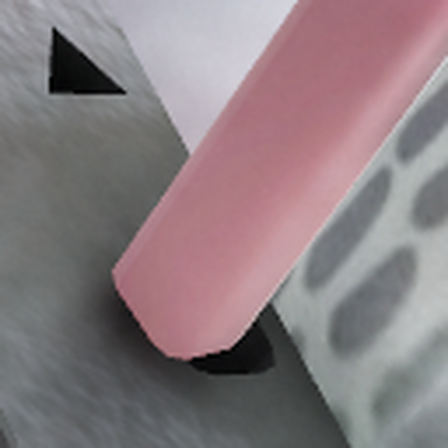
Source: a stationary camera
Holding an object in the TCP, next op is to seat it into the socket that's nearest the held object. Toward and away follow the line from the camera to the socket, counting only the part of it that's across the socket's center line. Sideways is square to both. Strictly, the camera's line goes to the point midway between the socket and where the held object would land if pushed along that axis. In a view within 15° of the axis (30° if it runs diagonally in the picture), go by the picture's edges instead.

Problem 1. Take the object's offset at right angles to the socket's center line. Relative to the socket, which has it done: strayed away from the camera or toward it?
toward
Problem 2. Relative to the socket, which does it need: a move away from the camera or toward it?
away
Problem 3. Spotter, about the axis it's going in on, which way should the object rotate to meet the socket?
Clockwise
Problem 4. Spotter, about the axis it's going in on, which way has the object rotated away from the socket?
Counterclockwise
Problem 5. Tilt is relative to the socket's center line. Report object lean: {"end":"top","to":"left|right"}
{"end":"top","to":"left"}
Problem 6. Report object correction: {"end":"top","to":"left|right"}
{"end":"top","to":"right"}
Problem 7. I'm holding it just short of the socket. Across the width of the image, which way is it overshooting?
To the left.
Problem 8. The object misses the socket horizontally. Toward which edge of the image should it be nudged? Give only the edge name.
right
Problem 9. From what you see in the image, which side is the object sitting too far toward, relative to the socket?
The left
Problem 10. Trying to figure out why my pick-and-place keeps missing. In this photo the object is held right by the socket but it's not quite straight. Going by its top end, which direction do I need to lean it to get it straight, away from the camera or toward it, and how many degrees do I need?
Away from the camera, 5°
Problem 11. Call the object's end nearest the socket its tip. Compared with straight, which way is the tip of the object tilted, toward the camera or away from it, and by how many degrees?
Away from the camera, 5°
